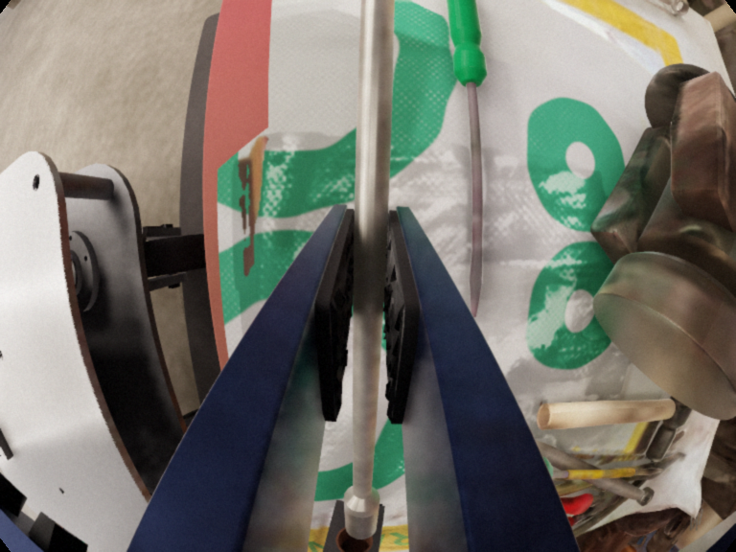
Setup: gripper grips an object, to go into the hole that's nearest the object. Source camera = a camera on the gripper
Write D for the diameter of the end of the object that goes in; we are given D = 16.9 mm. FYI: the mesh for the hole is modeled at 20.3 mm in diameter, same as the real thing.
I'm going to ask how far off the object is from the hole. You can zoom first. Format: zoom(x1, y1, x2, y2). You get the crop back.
zoom(310, 442, 420, 552)
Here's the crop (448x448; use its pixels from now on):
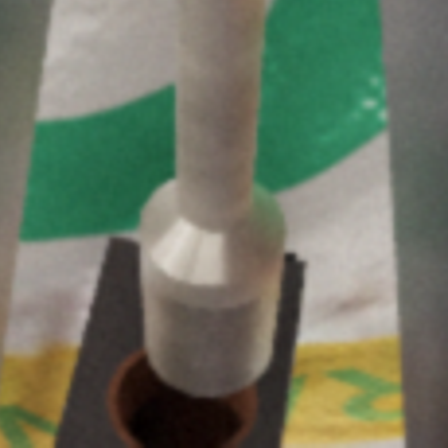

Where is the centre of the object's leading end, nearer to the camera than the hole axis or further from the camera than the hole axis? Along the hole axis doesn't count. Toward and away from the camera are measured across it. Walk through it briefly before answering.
Leading end at (208, 345), hole at (182, 400)
Gap along the axis ≈ 29.8 mm
Pushed straight in, it lands at (210, 416)
Its miss has a component of 17.3 px nearer to the camera
Scale that way ≈ 5.48 px/mm
Offset = 17.3 / 5.48 = 3.2 mm
So: nearer

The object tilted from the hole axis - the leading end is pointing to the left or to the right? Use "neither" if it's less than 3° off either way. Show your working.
Leading end at (208, 345)
50 mm back along its center line: (214, 172)
If it were straight, that would be at (204, 166)
The difference has a component of 9.5 px to the right
At about 9.52 px/mm, that's 9.5 / 9.52 = 1.0 mm
Its back end leans asin(1.0 / 50) = 1° that way, so its leading end points to the left
So: neither

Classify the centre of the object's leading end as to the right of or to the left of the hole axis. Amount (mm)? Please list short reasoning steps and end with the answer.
Leading end at (208, 345), hole at (182, 400)
Gap along the axis ≈ 29.8 mm
Pushed straight in, it lands at (210, 416)
Its miss has a component of 27.4 px to the right
Scale that way ≈ 6.64 px/mm
Offset = 27.4 / 6.64 = 4.1 mm
So: right, 4.1 mm

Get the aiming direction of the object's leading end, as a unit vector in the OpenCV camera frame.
[-0.03, 0.93, 0.36]

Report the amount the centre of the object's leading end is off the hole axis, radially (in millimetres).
5.2 mm
